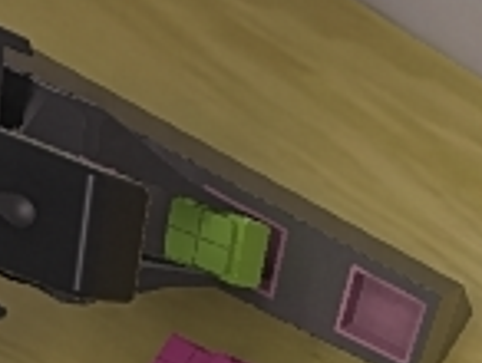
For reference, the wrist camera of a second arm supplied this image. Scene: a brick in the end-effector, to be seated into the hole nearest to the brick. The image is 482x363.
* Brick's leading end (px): [231, 244]
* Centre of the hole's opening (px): [239, 244]
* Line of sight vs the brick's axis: 30.9°
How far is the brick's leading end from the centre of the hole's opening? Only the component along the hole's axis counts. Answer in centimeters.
Hard to tell at this size: probably 0.00 to 3.20 cm. A closer look would help.
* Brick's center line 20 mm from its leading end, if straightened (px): [205, 249]
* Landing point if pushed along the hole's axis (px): [239, 243]
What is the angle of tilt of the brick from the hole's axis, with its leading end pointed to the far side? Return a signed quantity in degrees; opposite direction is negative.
5.2
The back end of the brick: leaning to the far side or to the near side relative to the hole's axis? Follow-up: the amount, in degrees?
Near side, 5.2°
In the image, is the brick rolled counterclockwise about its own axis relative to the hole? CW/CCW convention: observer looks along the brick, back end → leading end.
Yes
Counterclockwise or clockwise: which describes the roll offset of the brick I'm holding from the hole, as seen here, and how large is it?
Counterclockwise, 7.7°.
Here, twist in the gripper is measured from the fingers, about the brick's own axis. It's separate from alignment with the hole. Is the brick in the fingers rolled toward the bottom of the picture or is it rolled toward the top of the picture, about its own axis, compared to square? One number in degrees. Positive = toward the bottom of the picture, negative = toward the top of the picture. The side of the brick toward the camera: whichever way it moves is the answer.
0.3
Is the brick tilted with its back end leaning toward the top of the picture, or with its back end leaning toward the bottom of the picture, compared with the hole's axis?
Up
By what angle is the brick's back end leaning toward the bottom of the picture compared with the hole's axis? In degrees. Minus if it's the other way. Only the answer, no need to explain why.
-13.7
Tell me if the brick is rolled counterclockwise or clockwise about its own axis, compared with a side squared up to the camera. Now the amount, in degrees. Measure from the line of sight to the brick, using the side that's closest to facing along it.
Clockwise, 9.4°
